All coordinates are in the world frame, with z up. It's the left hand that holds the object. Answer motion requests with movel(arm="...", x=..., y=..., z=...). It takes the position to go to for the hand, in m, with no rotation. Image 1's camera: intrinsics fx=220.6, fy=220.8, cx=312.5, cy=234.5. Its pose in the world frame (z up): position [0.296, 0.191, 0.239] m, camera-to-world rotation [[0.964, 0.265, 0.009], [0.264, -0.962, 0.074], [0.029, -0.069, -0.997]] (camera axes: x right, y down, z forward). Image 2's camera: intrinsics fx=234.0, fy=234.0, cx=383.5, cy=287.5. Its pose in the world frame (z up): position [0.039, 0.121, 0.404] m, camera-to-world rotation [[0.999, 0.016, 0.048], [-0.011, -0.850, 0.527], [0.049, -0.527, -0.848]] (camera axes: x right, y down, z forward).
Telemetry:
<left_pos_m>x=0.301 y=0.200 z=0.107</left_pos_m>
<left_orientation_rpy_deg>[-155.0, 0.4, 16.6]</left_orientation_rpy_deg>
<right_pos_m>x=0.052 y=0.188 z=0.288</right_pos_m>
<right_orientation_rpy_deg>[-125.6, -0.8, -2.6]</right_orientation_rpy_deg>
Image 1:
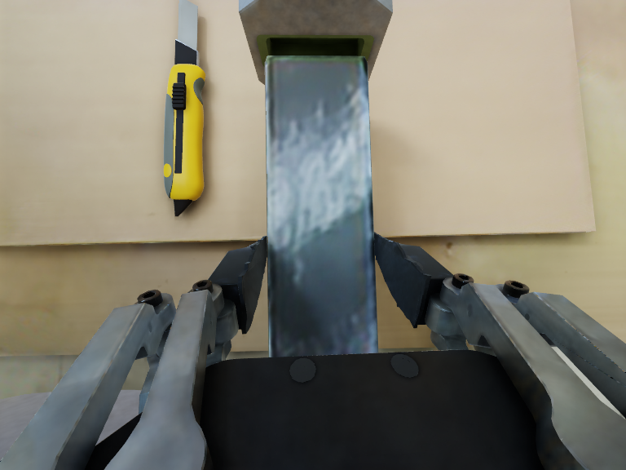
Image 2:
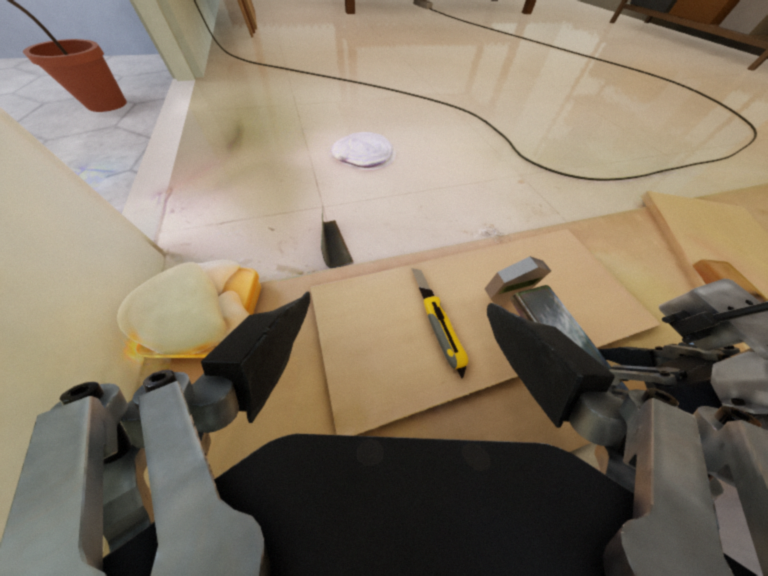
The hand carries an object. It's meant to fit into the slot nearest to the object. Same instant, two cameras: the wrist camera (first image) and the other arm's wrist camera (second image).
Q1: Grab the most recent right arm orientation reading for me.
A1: [-125.6, -0.8, -2.6]
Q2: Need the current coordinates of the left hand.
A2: x=0.301 y=0.200 z=0.107
